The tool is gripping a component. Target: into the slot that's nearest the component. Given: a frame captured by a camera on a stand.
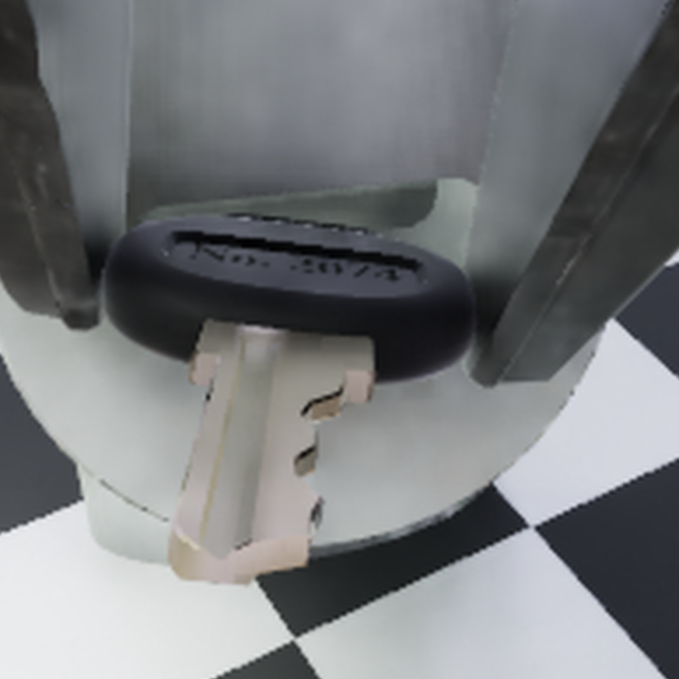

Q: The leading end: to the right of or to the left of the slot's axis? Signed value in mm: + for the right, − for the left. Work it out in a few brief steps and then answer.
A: Leading end at (298, 253), slot at (315, 248)
Gap along the axis ≈ 1.7 mm
Pushed straight in, it lands at (296, 249)
Its miss has a component of 19.3 px to the left
Scale that way ≈ 12.03 px/mm
Offset = 19.3 / 12.03 = 1.6 mm
So: -1.6
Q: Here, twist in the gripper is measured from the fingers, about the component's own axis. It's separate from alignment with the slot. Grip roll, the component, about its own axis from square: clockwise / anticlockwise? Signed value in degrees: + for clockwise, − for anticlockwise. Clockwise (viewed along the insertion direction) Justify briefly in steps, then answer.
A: Across its leading end, its midline runs from (195, 241) to (399, 265)
Square in the fingers, that would run from (195, 242) to (399, 264)
So it's rolled about 1° clockwise
So: 1
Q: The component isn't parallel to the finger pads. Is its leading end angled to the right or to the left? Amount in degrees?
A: 1° right
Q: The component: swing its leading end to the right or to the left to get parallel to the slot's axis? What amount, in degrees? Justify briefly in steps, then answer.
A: Leading end at (298, 253)
50 mm back along its center line: (269, 457)
If it were straight, that would be at (398, 464)
The difference has a component of 128.0 px to the left
At about 19.89 px/mm, that's 128.0 / 19.89 = 6.4 mm
Its back end leans asin(6.4 / 50) = 7° that way, so its leading end points to the right
So: 7° left
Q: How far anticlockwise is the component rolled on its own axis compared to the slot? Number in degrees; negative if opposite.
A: -11
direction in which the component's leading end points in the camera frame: [-0.07, -0.20, 0.98]
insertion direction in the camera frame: [-0.20, -0.21, 0.96]
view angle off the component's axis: 12°
